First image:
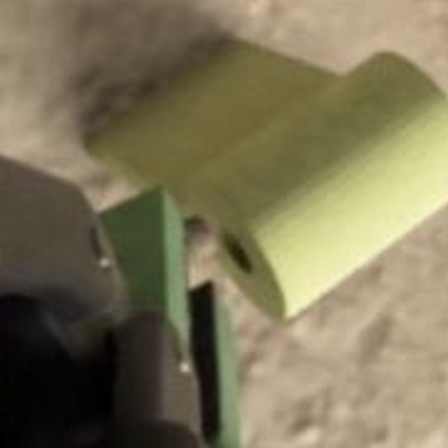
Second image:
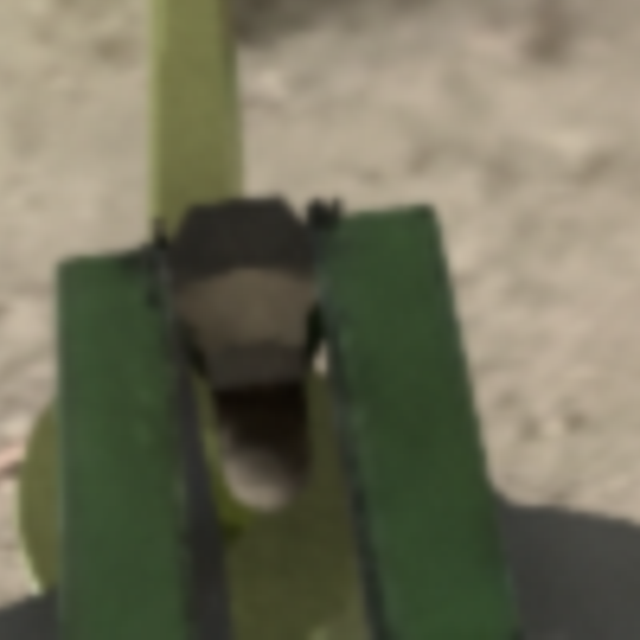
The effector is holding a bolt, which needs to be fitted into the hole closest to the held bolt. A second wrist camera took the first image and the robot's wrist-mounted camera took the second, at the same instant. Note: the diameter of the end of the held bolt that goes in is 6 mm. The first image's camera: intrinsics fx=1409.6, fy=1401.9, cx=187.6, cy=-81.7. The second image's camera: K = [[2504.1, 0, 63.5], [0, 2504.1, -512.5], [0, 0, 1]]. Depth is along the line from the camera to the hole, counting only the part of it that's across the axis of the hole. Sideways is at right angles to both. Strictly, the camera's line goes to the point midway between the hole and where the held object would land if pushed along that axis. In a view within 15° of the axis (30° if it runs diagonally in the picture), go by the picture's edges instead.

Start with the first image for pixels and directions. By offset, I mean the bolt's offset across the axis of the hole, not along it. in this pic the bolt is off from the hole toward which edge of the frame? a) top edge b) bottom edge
a
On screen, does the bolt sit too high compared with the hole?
Yes
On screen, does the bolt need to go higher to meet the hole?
No
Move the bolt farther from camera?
Yes
